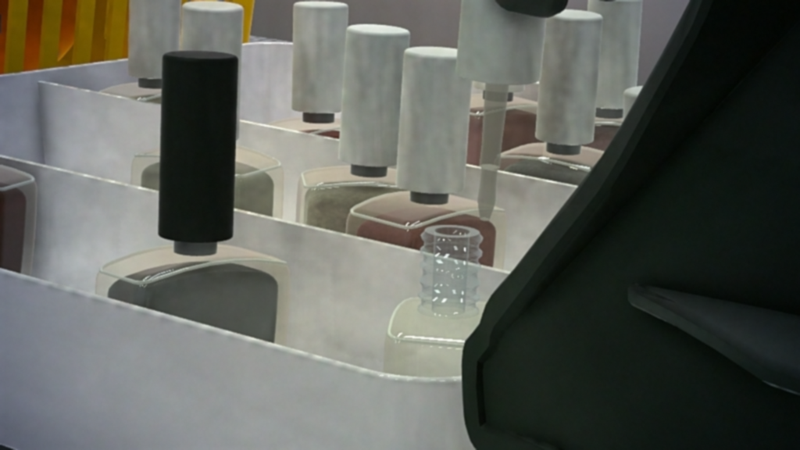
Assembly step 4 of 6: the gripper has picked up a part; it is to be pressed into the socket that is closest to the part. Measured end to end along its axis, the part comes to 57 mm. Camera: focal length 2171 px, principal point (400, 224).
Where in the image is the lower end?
(484, 219)
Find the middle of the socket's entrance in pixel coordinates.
(452, 231)
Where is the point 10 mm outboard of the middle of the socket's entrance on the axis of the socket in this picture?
(454, 178)
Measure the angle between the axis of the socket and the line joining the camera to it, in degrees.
76.8
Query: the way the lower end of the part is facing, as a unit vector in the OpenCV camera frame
[-0.08, 0.96, 0.28]
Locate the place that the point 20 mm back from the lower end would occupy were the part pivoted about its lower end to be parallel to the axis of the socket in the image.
(490, 112)
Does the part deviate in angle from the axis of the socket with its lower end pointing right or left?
Left
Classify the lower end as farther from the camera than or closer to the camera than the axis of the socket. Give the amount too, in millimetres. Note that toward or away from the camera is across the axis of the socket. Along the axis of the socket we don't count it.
1.7 mm closer
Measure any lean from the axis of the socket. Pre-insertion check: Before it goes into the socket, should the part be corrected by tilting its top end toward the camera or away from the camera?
Its top end should be tilted 2.9° away from the camera.
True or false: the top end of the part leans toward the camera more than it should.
True
